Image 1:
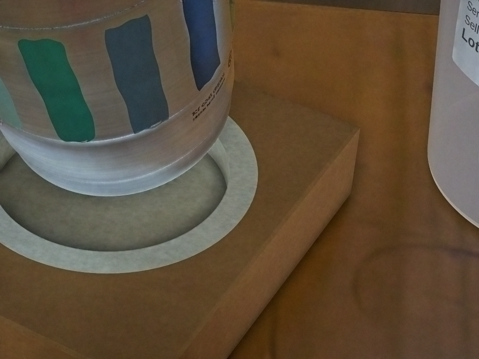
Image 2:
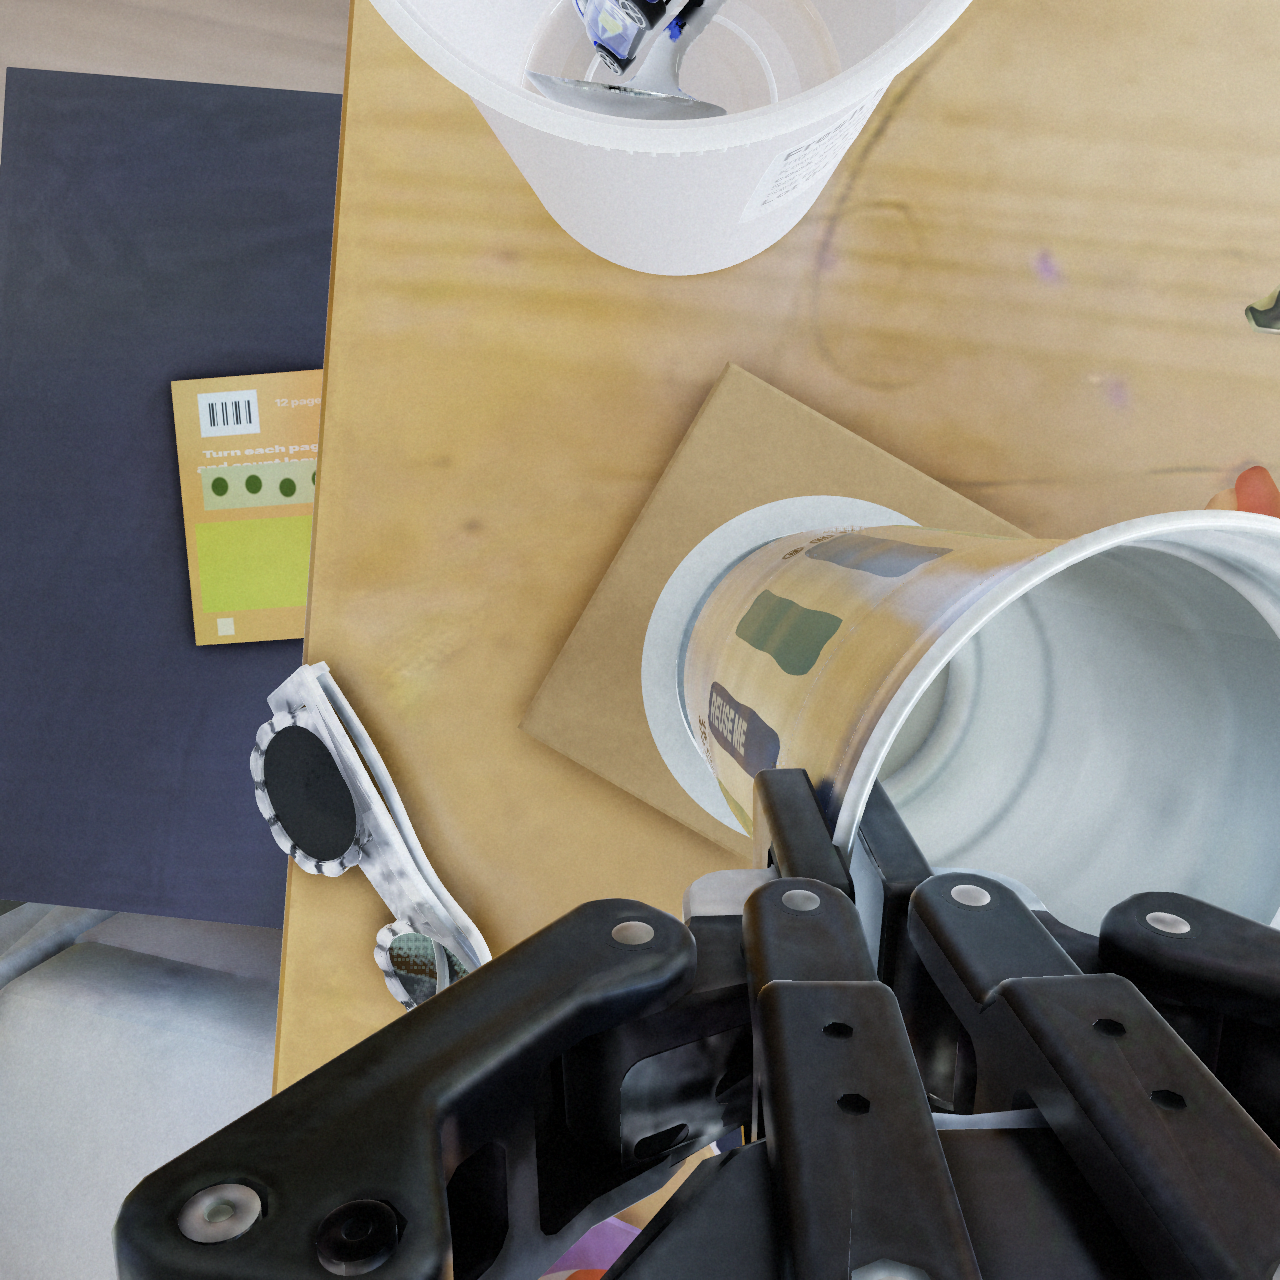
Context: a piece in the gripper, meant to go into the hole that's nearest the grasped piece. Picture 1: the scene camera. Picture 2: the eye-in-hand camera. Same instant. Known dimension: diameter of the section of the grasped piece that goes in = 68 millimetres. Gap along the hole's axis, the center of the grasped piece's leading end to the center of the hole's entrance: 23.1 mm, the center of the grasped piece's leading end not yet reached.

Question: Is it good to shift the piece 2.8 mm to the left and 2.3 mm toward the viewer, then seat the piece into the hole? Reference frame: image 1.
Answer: No. Swing the piece's rear end 10° to the right and 15° away from the viewer, pivoting on its leading end. Then make that move, and slide it straight in.
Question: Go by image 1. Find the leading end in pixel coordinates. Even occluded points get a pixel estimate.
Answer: (119, 102)
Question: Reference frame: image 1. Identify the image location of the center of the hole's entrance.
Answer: (111, 167)
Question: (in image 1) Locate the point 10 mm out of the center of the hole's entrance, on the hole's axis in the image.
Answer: (110, 142)
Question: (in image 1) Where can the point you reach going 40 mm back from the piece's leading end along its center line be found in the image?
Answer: (93, 14)
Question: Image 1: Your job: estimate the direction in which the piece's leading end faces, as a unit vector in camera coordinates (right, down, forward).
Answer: [0.10, 0.53, 0.84]
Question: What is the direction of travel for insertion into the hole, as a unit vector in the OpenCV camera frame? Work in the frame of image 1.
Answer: [-0.05, 0.74, 0.67]
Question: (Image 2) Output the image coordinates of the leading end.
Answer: (820, 670)
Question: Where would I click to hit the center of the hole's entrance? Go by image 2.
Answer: (819, 674)
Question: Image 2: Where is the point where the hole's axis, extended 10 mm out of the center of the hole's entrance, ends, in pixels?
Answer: (824, 678)
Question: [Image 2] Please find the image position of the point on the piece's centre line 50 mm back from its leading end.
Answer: (919, 730)
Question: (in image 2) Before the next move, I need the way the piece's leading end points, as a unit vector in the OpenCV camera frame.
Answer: [-0.23, -0.20, 0.95]
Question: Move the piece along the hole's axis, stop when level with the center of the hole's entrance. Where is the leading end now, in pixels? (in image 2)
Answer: (809, 663)
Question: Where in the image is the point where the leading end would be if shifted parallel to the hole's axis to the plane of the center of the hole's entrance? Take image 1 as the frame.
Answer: (120, 162)
